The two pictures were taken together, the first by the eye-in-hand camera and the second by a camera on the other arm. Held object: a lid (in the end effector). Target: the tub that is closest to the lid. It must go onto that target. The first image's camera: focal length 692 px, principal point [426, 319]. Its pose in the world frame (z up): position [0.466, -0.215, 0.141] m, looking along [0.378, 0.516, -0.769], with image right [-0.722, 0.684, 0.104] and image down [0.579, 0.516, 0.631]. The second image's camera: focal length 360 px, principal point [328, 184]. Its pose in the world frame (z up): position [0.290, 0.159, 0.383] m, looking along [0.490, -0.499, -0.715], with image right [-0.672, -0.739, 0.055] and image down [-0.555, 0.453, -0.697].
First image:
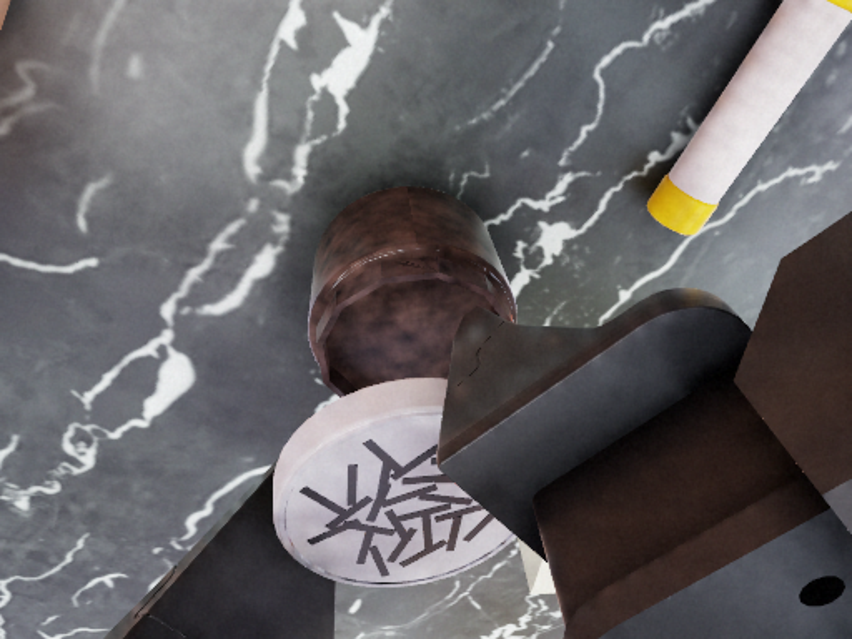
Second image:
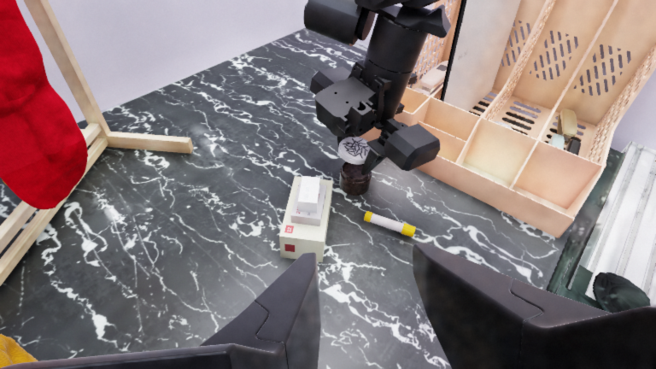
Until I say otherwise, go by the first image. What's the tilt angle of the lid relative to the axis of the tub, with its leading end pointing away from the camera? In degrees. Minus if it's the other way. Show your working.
If it were straight, the lid would be seen about 52° from end-on
It's seen about 50° from end-on
Its tail end leans 52 - 50 = 2° closer to the camera, so its leading end points farther from the camera
So: 2
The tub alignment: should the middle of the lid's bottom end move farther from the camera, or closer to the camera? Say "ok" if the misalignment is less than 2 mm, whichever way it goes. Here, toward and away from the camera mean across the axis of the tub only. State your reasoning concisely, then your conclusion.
The first image: leading end at [406, 473], tub at [417, 354]
The second image: leading end at [355, 152], tub at [356, 169]
Let g be the gap along the axis, d the offset away from the first image's camera, and s the offset to the right in the first image
s ≈ -4.9 mm
In the first image it looks 21.4 mm out along the axis: 0.68 g + 0.74 d + 0.02 s = 21.4
In the second image it looks -5.0 mm across the axis (right is positive): -0.98 d + 0.21 s = -5.0
Solving: g = 27.2 mm, d = 4.1 mm
So: Closer
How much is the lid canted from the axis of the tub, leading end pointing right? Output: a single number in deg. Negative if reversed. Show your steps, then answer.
Leading end at [406, 473]
10 mm back along its center line: [414, 518]
If it were straight, that would be at [411, 520]
The difference has a component of 3.7 px right
At about 5.81 px/mm, that's 3.7 / 5.81 = 0.6 mm
Its tail end leans asin(0.6 / 10) = 3° that way, so its leading end points left
So: -3
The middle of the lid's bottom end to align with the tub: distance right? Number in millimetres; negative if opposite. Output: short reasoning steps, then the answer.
Leading end at [406, 473], tub at [417, 354]
Gap along the axis ≈ 27.3 mm
Pushed straight on, it lands at [396, 371]
Its miss has a component of 22.9 px left
Scale that way ≈ 4.72 px/mm
Offset = 22.9 / 4.72 = 4.9 mm
So: 4.9
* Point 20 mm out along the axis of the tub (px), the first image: [427, 425]
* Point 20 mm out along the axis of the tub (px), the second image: [358, 158]
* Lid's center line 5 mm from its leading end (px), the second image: [356, 149]
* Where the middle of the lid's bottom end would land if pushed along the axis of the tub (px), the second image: [353, 166]
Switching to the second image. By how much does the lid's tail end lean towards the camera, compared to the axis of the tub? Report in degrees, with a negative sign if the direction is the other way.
3
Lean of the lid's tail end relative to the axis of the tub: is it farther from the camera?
No
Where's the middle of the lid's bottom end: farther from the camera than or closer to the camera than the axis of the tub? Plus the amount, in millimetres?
Farther, 3.9 mm
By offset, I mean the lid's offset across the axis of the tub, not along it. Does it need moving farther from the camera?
No.
